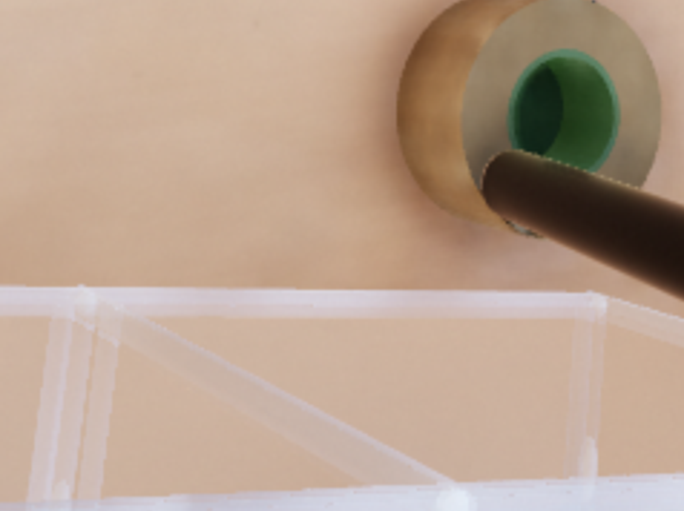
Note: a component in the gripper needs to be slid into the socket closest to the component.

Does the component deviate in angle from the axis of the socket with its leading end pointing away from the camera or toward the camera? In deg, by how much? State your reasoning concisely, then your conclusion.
If it were straight, the component would be seen about 30° from end-on
It's seen about 30° from end-on
Its back end leans 30 - 30 = 0°
Final answer: 0°
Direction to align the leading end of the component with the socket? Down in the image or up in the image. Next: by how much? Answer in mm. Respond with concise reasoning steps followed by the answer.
Leading end at (503, 180), socket at (564, 116)
Gap along the axis ≈ 1.7 mm
Pushed straight in, it lands at (495, 178)
Its miss has a component of 72.9 px down in the image
Scale that way ≈ 10.1 px/mm
Offset = 72.9 / 10.1 = 7.2 mm
Final answer: up, 7.2 mm
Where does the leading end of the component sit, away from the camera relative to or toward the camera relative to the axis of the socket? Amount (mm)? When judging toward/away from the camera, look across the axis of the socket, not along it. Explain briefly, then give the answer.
Leading end at (503, 180), socket at (564, 116)
Gap along the axis ≈ 1.7 mm
Pushed straight in, it lands at (495, 178)
Its miss has a component of 57.9 px toward the camera
Scale that way ≈ 8.36 px/mm
Offset = 57.9 / 8.36 = 6.9 mm
Final answer: toward, 6.9 mm
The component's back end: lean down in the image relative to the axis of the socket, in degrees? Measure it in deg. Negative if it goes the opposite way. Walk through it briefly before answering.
Leading end at (503, 180)
20 mm back along its center line: (606, 222)
If it were straight, that would be at (610, 203)
The difference has a component of 19.2 px down in the image
At about 11.45 px/mm, that's 19.2 / 11.45 = 1.7 mm
Its back end leans asin(1.7 / 20) = 5° that way, so its leading end points up in the image
Final answer: 5
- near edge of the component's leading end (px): (475, 175)
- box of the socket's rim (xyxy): [513, 56, 613, 177]
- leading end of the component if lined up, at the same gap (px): (572, 118)
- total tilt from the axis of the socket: 5°
